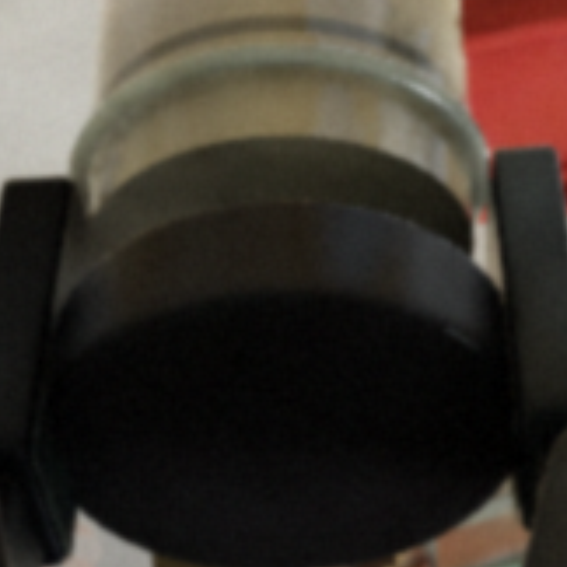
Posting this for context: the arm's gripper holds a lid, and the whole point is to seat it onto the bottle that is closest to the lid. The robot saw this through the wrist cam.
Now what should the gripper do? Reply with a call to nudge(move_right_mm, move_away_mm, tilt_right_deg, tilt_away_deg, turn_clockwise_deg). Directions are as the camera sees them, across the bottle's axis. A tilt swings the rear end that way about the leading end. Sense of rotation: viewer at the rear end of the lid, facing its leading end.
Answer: nudge(-0.4, 2.9, 1, 8, 0)

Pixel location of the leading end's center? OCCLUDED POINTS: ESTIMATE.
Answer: (287, 359)

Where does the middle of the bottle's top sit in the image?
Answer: (283, 256)

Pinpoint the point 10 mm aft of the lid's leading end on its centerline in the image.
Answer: (286, 436)

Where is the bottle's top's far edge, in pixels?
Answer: (283, 356)

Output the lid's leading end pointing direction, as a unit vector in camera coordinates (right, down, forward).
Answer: [-0.06, -0.66, 0.75]

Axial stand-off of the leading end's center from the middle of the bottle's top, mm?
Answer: 15.5 mm

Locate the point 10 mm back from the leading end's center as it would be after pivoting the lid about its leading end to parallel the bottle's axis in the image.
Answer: (287, 443)

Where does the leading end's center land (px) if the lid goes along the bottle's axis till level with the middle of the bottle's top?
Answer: (286, 241)

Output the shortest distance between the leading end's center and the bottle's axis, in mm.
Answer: 2.9
